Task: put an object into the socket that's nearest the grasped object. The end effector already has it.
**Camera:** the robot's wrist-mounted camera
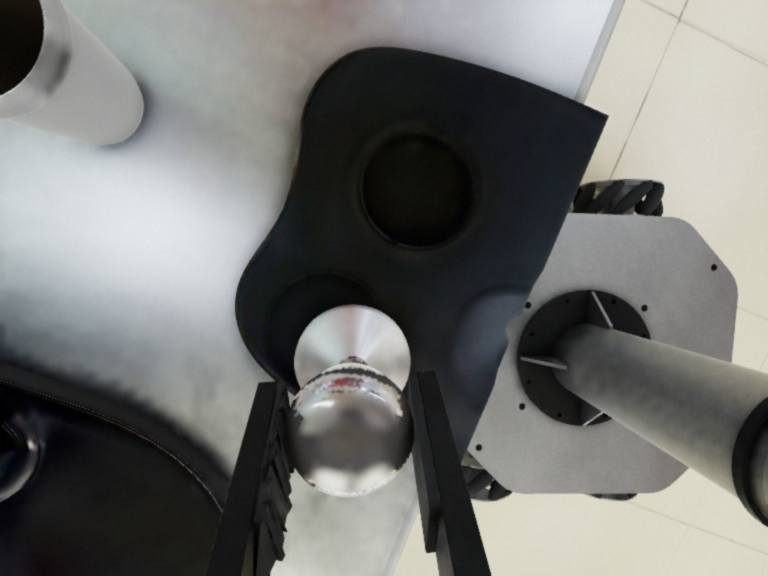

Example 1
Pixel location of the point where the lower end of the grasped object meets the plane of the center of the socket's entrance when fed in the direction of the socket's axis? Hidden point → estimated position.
(353, 354)

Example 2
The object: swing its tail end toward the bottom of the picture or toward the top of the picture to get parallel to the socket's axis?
Up

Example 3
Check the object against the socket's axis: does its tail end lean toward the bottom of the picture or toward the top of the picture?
Down

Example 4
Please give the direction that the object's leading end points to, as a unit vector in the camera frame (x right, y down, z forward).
[-0.06, -0.15, 0.99]

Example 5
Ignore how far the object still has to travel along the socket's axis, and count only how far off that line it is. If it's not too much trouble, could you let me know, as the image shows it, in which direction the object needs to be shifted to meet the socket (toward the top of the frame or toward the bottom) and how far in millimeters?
Toward the top of the frame, 12.0 mm

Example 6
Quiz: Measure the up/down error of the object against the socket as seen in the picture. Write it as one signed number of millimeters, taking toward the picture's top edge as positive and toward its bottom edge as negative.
-12.0 mm

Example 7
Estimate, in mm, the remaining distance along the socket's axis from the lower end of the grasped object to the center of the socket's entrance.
Hard to tell from nearly end-on: about 7 to 31 mm. A side view would settle it.

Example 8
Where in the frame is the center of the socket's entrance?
(326, 333)

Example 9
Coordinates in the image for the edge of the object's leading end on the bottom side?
(353, 413)

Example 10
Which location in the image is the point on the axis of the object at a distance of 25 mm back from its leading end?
(352, 377)

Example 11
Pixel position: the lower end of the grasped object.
(353, 360)

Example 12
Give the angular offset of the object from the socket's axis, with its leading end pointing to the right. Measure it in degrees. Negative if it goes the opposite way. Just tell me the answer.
0

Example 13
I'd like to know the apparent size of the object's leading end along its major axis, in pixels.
114 px

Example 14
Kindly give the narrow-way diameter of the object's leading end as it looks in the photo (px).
108 px

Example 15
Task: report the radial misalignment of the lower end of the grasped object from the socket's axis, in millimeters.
18.6 mm
